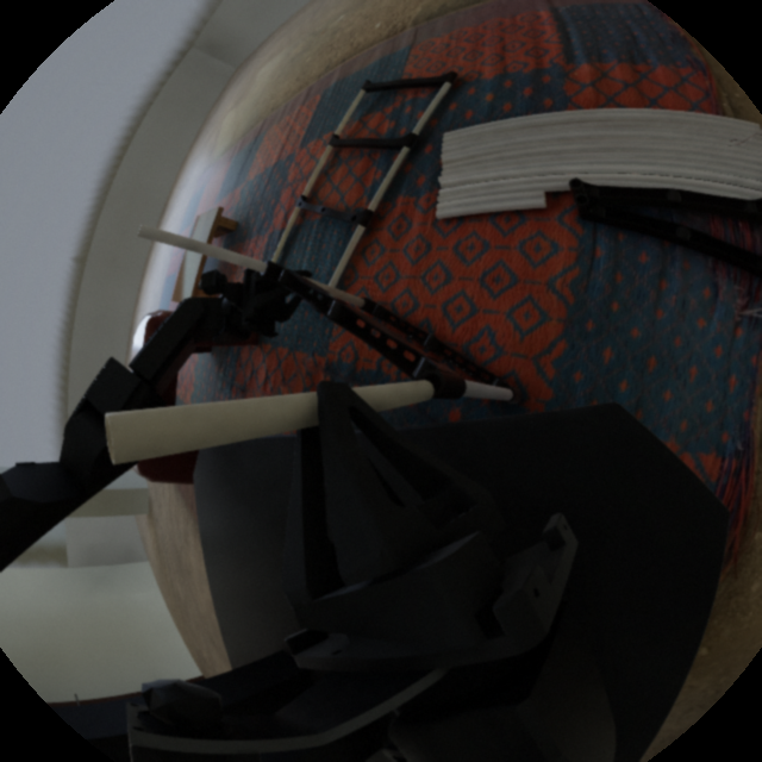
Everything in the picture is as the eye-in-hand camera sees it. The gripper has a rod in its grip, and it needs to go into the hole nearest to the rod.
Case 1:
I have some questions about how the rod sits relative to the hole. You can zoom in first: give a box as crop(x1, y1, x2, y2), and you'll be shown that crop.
crop(360, 310, 480, 430)
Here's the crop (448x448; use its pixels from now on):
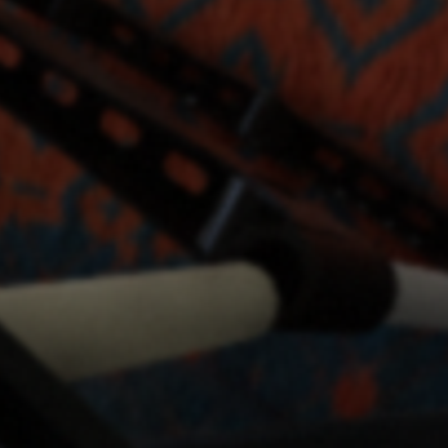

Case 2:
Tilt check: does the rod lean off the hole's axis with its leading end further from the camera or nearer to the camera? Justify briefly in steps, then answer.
Leading end at (242, 301)
50 mm back along its center line: (84, 328)
If it were straight, that would be at (58, 279)
The difference has a component of 29.9 px nearer to the camera
At about 5.51 px/mm, that's 29.9 / 5.51 = 5.4 mm
Its back end leans asin(5.4 / 50) = 6° that way, so its leading end points further from the camera
Answer: Further

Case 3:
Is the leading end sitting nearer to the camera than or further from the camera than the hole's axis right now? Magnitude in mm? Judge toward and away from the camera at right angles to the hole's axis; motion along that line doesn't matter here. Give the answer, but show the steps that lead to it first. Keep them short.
Leading end at (242, 301), hole at (270, 275)
Gap along the axis ≈ 6.3 mm
Pushed straight in, it lands at (260, 303)
Its miss has a component of 5.6 px further from the camera
Scale that way ≈ 4.8 px/mm
Offset = 5.6 / 4.8 = 1.2 mm
Answer: Further, 1.2 mm

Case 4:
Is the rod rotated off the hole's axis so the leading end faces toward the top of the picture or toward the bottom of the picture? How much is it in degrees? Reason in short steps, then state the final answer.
Leading end at (242, 301)
50 mm back along its center line: (84, 328)
If it were straight, that would be at (58, 279)
The difference has a component of 43.6 px toward the bottom of the picture
At about 7.14 px/mm, that's 43.6 / 7.14 = 6.1 mm
Its back end leans asin(6.1 / 50) = 7° that way, so its leading end points toward the top of the picture
Answer: Up, 7 degrees
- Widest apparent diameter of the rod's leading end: 76 px
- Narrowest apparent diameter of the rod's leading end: 68 px
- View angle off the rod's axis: 26 degrees
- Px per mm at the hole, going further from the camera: 4.8
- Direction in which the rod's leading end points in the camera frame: [0.55, -0.05, 0.83]
